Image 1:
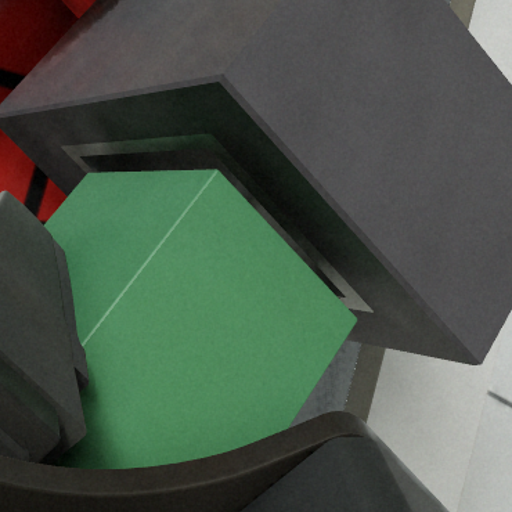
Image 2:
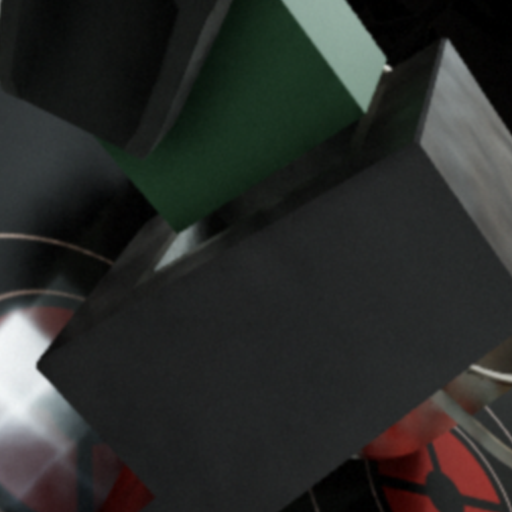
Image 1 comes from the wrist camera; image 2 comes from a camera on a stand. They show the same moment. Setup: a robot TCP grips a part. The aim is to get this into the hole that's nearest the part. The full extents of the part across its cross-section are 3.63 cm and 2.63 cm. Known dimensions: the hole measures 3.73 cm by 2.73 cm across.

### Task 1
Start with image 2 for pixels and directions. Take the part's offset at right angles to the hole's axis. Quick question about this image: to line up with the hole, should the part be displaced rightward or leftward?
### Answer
It should be displaced leftward.
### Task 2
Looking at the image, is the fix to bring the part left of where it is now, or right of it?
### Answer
The fix is to bring it left.
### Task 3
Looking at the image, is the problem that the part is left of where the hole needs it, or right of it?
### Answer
It's right of it.
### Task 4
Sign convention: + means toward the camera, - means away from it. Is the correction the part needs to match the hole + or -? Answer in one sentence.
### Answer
The correction is -.
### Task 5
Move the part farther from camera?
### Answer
Yes
